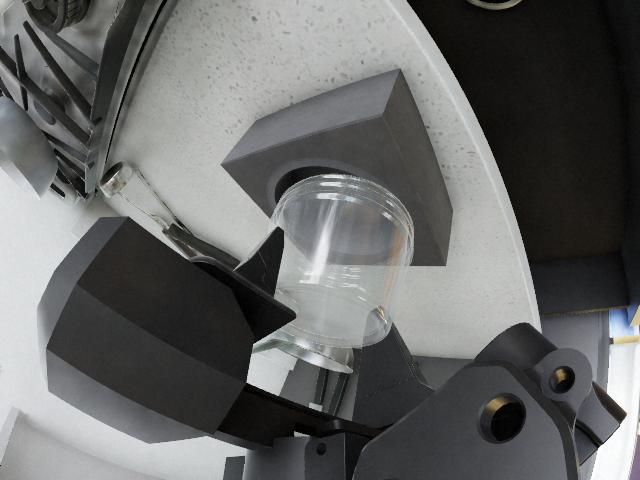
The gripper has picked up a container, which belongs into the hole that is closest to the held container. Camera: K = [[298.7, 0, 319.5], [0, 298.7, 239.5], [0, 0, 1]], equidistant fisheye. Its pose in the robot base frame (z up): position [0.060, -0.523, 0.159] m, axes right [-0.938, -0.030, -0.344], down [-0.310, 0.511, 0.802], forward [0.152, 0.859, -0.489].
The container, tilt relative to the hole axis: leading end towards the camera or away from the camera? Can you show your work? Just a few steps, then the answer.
Leading end at (344, 227)
50 mm back along its center line: (326, 299)
If it were straight, that would be at (315, 301)
The difference has a component of 4.7 px towards the camera
At about 0.62 px/mm, that's 4.7 / 0.62 = 7.6 mm
Its rear end leans asin(7.6 / 50) = 9° that way, so its leading end points away from the camera
Answer: Away
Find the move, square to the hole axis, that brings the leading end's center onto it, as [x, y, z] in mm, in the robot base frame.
[7.8, 4.2, 0.0]
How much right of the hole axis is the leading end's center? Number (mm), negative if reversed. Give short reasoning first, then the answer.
Leading end at (344, 227), hole at (335, 217)
Gap along the axis ≈ 8.4 mm
Pushed straight in, it lands at (348, 216)
Its miss has a component of 11.5 px right
Scale that way ≈ 1.6 px/mm
Offset = 11.5 / 1.6 = 7.2 mm
Answer: 7.2
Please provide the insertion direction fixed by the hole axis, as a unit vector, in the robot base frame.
[0.00, 0.00, -1.00]
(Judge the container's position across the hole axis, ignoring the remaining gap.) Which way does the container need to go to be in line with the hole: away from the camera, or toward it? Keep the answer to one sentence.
It needs to go away from the camera.
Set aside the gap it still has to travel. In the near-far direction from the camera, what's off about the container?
It's too near the camera.
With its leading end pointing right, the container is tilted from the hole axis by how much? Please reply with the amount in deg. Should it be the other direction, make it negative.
-5
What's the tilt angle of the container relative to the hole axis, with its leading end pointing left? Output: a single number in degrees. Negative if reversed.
5
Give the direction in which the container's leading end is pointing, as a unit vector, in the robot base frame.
[0.11, 0.14, -0.98]
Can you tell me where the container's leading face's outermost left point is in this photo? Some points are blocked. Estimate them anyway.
(279, 206)
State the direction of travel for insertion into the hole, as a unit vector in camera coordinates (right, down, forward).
[0.34, -0.80, 0.49]
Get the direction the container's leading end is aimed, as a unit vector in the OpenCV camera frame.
[0.23, -0.75, 0.62]
